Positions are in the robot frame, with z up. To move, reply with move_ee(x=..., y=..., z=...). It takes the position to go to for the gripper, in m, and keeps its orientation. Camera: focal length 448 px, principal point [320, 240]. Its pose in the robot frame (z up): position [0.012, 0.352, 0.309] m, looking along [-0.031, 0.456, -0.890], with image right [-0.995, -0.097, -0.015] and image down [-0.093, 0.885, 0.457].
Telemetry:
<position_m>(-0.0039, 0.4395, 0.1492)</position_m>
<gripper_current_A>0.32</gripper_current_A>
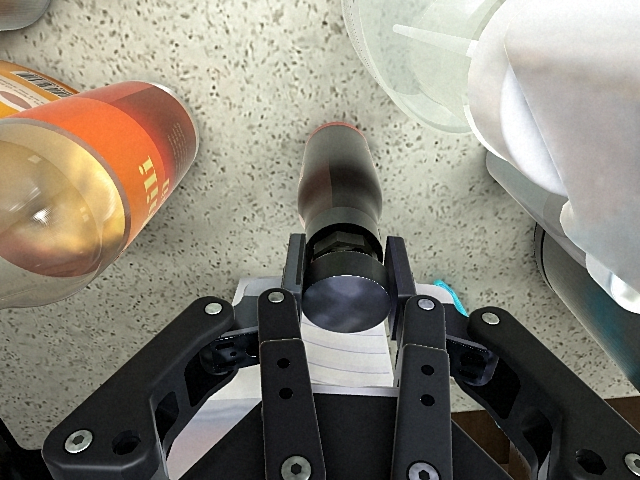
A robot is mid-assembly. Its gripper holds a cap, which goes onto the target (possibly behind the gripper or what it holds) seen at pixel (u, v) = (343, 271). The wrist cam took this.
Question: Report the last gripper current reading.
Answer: 0.32 A

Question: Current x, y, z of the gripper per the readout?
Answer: (-0.0039, 0.4395, 0.1492)
